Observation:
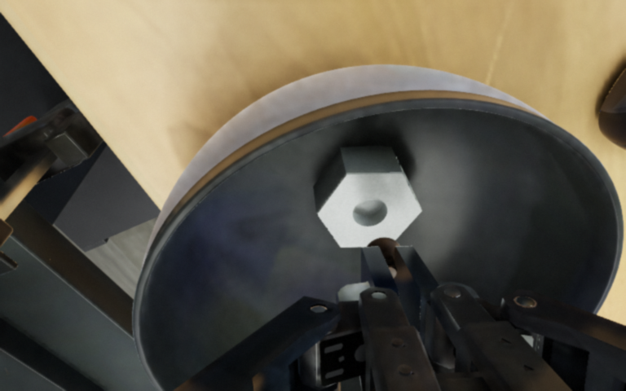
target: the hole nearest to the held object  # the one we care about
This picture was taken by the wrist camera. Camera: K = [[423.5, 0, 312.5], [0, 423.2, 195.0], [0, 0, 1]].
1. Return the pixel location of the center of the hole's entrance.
[369, 212]

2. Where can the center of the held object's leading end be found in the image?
[382, 251]

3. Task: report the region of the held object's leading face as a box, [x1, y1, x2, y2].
[364, 236, 400, 265]

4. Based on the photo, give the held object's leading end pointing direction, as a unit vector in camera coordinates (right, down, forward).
[-0.02, -0.50, 0.87]

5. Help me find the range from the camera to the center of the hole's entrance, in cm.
19.5 cm

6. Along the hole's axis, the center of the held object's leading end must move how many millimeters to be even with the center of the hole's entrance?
23 mm

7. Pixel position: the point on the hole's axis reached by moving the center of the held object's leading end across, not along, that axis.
[379, 245]

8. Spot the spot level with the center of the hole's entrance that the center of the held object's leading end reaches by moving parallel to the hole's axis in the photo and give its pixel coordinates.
[372, 218]

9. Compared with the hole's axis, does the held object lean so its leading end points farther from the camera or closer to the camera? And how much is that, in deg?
Farther, 6°

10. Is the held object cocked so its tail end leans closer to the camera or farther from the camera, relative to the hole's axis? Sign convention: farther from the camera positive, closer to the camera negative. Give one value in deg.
-6

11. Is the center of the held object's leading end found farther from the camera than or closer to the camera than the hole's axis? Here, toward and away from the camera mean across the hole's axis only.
Farther

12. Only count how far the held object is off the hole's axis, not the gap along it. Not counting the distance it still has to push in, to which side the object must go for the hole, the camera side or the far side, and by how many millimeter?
To the camera side, 4 mm.
